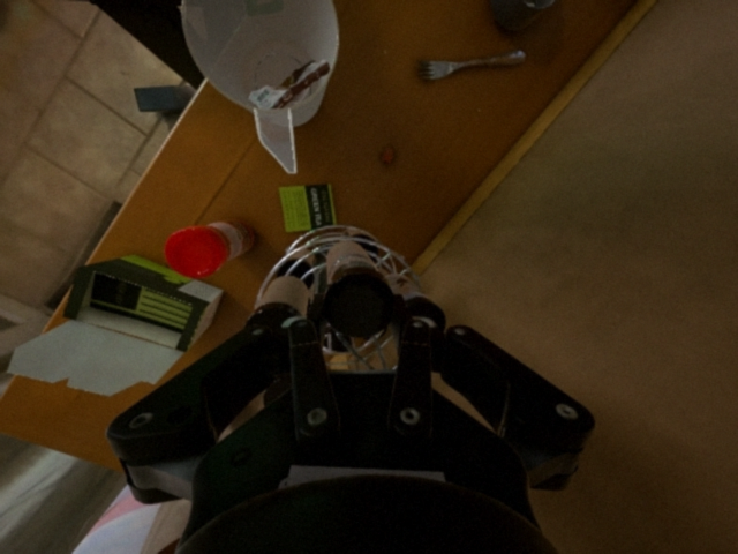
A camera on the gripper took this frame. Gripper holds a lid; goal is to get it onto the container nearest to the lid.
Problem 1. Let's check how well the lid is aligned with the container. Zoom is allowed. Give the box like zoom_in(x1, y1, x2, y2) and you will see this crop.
zoom_in(290, 220, 420, 350)
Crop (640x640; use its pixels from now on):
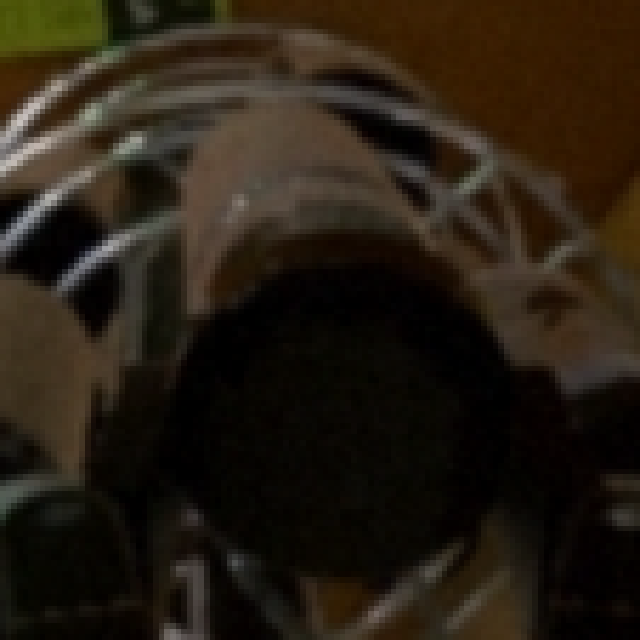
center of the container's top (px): (317, 296)
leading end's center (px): (343, 387)
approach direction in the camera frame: [-0.16, -0.29, 0.94]
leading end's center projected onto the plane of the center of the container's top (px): (308, 285)
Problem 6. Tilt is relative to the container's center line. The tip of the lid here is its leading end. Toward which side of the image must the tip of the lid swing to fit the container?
Left
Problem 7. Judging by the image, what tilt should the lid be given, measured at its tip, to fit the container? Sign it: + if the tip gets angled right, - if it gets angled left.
-8.1°
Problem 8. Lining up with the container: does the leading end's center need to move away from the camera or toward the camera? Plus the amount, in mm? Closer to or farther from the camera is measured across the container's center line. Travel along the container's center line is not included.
2.4 mm away
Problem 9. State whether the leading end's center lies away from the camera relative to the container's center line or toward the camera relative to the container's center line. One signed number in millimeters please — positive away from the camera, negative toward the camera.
-2.4
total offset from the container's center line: 2.6 mm
